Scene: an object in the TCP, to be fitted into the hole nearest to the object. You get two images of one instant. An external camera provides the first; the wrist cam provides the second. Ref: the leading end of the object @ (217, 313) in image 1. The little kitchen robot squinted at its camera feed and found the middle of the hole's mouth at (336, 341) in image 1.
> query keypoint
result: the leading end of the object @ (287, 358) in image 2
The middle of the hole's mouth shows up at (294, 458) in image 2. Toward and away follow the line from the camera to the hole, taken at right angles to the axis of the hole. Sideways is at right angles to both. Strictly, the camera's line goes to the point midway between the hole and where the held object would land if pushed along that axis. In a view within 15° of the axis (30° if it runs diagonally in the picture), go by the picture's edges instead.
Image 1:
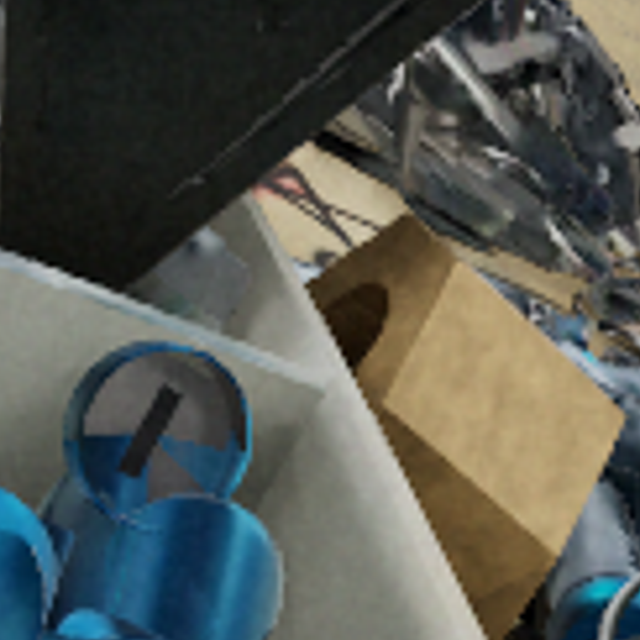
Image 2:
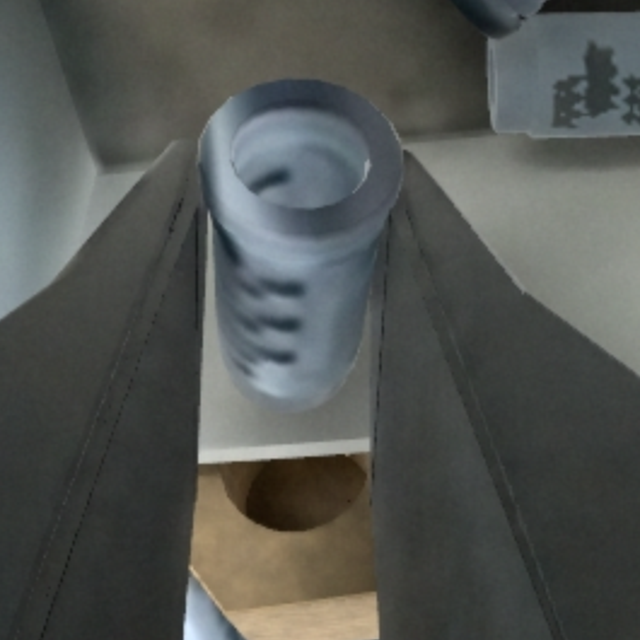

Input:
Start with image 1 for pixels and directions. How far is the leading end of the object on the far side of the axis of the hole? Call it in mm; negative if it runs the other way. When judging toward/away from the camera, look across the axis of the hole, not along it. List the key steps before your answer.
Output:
Image 1: leading end at (217, 313), hole at (336, 341)
Image 2: leading end at (287, 358), hole at (294, 458)
Let g be the gap along the axis, d the offset away from image 1's camera, and s the offset downward in image 1
s ≈ 5.6 mm
In image 1 it looks 11.0 mm out along the axis: 0.91 g + 0.42 d - 0.01 s = 11.0
In image 2 it looks 2.2 mm across the axis (right is positive): 1.0 d + 0.06 s = 2.2
Solving: g = 11.3 mm, d = 1.9 mm
Answer: +1.9

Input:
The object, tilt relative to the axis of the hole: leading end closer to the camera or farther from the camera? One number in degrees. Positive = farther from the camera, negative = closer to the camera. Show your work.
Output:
If it were straight, the object would be seen about 68° from end-on
It's seen about 77° from end-on
Its tail end leans 77 - 68 = 9° farther from the camera, so its leading end points closer to the camera
Answer: -9

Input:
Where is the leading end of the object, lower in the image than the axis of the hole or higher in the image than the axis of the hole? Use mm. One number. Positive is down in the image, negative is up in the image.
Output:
+5.6
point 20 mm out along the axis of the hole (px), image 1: (194, 223)
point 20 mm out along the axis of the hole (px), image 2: (269, 380)
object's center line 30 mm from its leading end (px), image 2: (301, 151)
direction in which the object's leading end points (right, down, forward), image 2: [-0.10, 0.60, 0.80]
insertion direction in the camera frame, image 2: [0.03, 0.53, 0.85]
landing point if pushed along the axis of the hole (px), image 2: (299, 403)
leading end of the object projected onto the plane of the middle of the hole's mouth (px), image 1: (296, 378)
